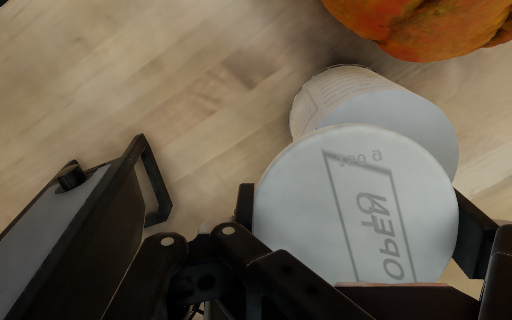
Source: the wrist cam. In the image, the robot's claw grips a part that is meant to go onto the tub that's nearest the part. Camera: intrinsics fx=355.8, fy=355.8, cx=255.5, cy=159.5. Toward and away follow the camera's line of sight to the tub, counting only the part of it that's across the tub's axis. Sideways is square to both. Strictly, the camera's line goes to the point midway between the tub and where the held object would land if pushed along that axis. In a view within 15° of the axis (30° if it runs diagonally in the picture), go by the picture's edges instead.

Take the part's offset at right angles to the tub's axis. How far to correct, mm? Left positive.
-22.8 mm
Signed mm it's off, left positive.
22.8 mm
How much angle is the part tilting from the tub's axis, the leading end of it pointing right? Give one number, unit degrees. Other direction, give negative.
-5
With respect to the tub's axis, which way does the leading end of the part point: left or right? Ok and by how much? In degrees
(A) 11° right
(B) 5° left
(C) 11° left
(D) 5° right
B
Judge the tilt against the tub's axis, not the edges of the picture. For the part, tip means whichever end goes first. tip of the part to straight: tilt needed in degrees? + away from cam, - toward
-10°
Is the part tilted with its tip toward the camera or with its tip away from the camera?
It's tilted 10° with its tip away from the camera.
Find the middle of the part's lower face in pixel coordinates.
(348, 220)
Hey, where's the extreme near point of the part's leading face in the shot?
(298, 137)
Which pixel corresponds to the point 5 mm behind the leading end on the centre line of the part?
(351, 225)
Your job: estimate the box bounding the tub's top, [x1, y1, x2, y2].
[302, 90, 459, 231]
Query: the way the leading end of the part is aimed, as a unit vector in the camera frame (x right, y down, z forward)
[0.04, -0.18, 0.98]
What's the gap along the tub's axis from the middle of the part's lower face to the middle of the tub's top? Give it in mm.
32.8 mm
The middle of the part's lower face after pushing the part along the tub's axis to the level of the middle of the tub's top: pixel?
(334, 185)
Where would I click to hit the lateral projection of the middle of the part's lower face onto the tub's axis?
(404, 199)
